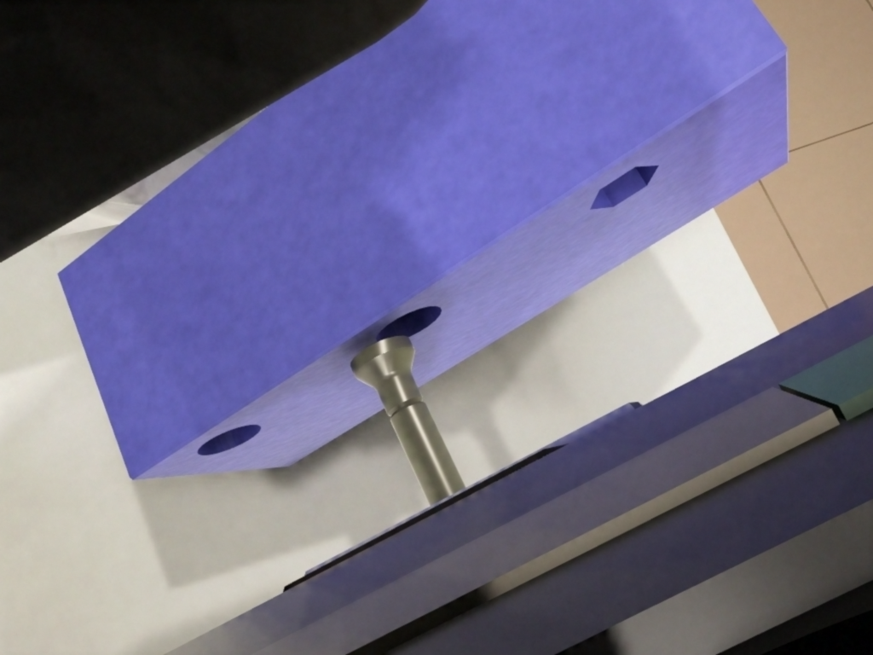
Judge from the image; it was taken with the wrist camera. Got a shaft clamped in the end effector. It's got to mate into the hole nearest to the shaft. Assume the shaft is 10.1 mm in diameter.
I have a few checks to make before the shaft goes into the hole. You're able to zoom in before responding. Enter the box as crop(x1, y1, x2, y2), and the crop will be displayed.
crop(230, 220, 500, 490)
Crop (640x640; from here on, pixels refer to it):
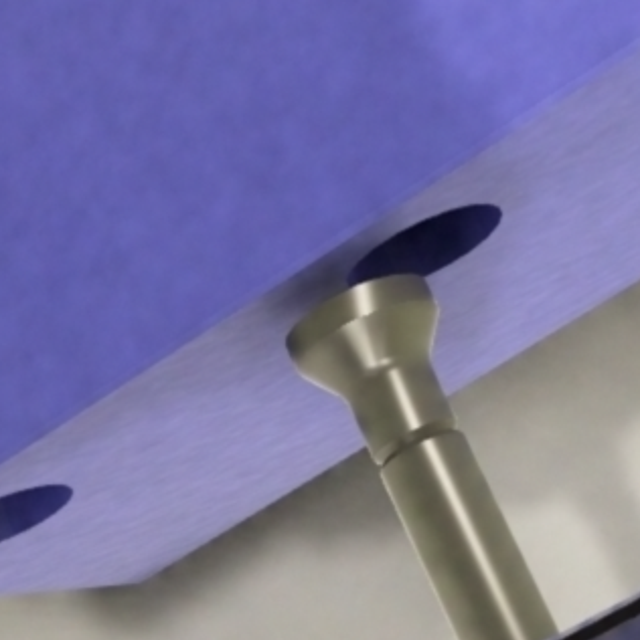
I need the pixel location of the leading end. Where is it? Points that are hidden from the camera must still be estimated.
(353, 307)
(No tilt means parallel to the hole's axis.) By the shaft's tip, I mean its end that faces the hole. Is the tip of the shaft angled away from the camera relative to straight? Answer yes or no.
yes
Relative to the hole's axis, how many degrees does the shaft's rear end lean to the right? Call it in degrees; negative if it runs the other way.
0
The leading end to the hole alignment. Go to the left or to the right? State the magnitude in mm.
right, 5.9 mm
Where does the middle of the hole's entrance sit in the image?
(425, 249)
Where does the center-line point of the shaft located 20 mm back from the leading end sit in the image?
(482, 581)
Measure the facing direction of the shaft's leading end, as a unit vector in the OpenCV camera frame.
[-0.43, -0.85, 0.32]
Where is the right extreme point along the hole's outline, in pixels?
(502, 211)
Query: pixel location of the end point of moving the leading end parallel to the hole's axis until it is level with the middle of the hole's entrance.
(342, 284)
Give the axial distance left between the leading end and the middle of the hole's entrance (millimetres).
1.7 mm
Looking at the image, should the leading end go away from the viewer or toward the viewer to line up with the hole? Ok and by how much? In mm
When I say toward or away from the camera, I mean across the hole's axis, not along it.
away, 0.8 mm
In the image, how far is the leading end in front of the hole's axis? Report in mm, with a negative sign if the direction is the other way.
0.8
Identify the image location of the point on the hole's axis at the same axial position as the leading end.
(436, 271)
